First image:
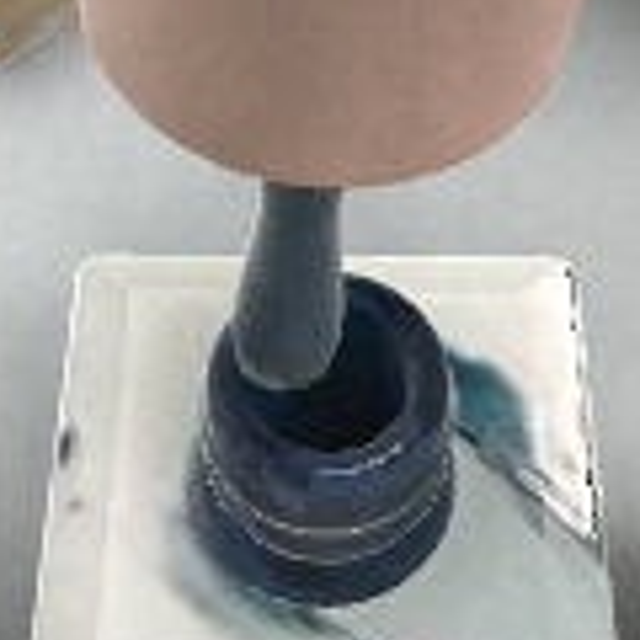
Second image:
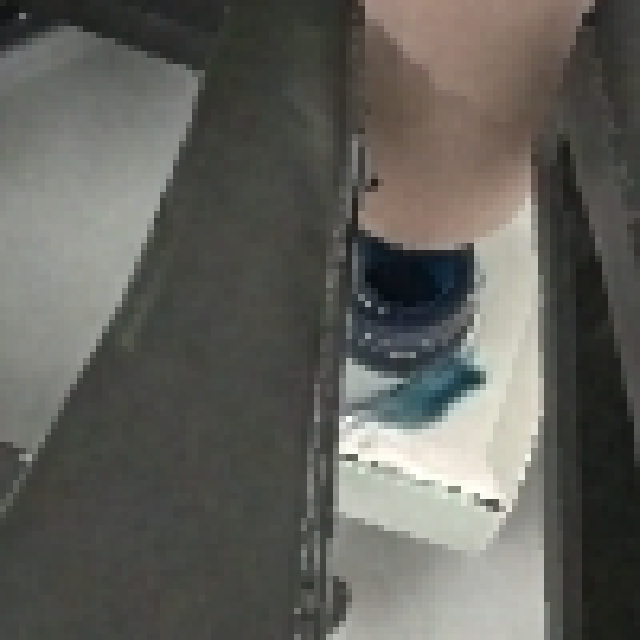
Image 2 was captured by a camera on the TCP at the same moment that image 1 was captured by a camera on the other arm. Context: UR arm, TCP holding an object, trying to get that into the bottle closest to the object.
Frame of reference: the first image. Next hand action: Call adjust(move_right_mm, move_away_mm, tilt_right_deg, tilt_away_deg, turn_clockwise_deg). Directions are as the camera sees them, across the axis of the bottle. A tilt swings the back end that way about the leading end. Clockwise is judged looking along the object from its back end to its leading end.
adjust(2.1, 0.4, -4, 0, 0)
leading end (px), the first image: [282, 356]
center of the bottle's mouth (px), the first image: [328, 369]
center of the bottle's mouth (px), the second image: [408, 260]
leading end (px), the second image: [412, 228]
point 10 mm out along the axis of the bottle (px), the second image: [416, 222]
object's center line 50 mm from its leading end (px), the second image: [457, 17]
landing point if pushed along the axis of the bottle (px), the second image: [411, 236]
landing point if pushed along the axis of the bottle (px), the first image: [283, 376]
